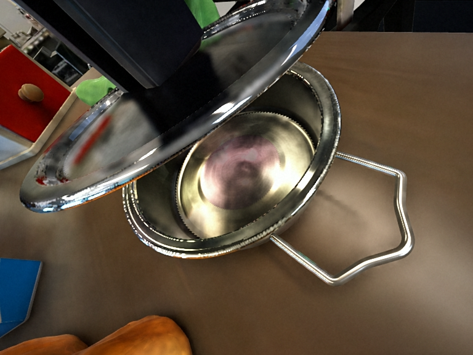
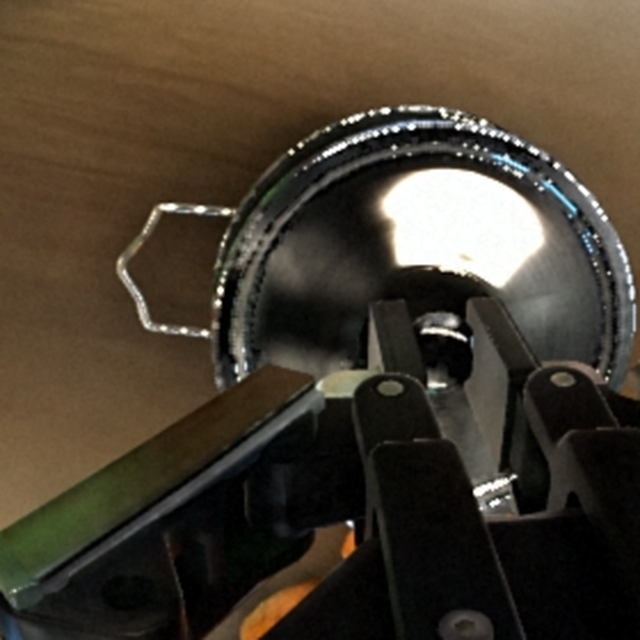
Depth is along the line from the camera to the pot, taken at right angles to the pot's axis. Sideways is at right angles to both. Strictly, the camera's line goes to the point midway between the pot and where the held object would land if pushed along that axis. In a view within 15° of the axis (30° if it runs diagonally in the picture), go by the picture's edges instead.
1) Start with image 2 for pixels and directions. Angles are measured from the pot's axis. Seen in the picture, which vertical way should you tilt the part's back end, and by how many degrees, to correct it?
Down, 7.2°
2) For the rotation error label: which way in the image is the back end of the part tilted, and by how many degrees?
Left, 7.3°
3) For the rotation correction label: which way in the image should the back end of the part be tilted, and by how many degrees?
Right, 7.3°
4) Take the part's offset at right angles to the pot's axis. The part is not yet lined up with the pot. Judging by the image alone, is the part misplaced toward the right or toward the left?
Toward the left
